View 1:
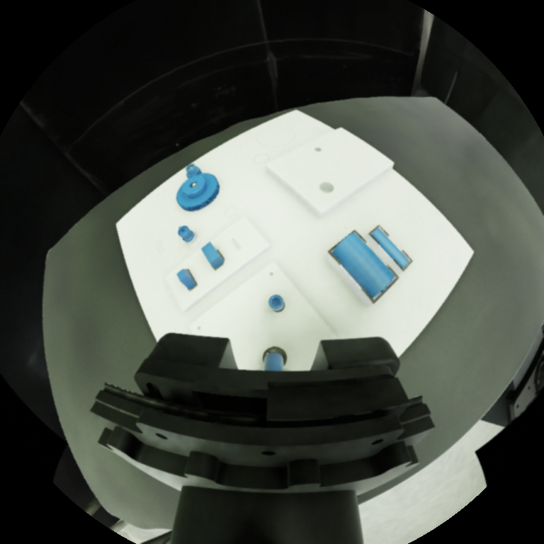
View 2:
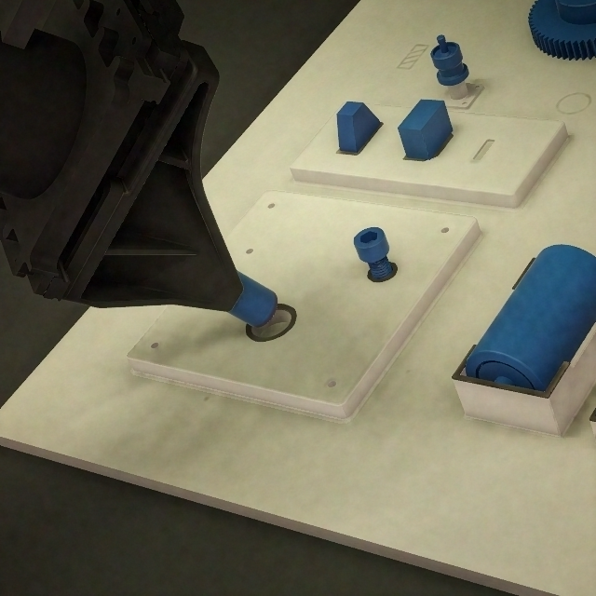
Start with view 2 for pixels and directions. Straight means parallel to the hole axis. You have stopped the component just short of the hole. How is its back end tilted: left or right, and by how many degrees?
Left, 27°
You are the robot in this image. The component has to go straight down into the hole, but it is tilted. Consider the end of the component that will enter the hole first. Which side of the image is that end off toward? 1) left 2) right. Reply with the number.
2
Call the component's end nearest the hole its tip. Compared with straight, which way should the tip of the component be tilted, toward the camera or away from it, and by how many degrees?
Toward the camera, 7°
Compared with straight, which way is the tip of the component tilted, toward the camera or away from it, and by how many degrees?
Away from the camera, 7°
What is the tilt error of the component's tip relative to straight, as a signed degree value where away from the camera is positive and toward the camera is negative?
+7°
